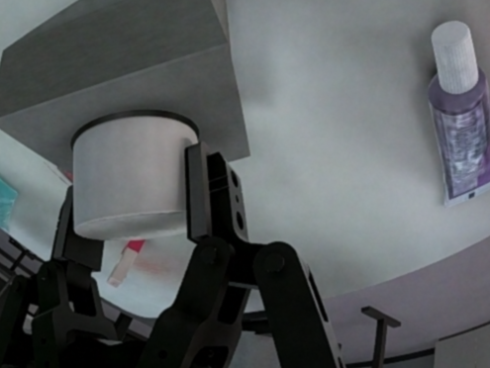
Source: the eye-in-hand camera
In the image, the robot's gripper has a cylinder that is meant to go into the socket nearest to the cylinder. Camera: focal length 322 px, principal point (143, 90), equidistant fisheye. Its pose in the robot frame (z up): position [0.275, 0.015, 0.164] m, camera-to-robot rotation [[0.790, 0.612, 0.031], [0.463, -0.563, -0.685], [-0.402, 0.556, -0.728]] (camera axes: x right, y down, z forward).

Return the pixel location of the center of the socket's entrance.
(135, 144)
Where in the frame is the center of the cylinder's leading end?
(135, 146)
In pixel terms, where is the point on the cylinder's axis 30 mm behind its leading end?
(141, 213)
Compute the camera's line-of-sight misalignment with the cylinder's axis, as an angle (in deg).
65 degrees
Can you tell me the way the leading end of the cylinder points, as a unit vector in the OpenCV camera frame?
[-0.09, -0.81, 0.58]
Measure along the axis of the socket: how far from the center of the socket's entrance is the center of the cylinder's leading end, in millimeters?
3.3 mm
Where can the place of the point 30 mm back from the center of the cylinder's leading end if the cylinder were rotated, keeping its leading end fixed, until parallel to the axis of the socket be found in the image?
(142, 212)
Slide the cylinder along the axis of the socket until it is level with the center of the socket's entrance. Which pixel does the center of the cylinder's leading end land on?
(134, 139)
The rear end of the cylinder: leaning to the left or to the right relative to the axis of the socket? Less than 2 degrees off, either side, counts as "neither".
neither
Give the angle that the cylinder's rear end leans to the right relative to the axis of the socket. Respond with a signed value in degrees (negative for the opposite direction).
-1
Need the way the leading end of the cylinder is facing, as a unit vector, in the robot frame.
[-0.55, 0.02, -0.83]
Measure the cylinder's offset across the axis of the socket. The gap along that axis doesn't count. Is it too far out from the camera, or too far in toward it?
Too far in toward the camera, 4.8 mm.
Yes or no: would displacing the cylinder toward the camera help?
No
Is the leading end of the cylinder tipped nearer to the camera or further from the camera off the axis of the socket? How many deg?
nearer, 1 degree
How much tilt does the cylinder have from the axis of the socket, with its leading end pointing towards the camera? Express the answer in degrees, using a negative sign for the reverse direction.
1
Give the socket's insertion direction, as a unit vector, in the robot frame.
[-0.56, 0.00, -0.83]
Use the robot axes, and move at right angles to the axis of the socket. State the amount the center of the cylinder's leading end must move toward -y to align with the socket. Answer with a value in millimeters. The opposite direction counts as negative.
4.1
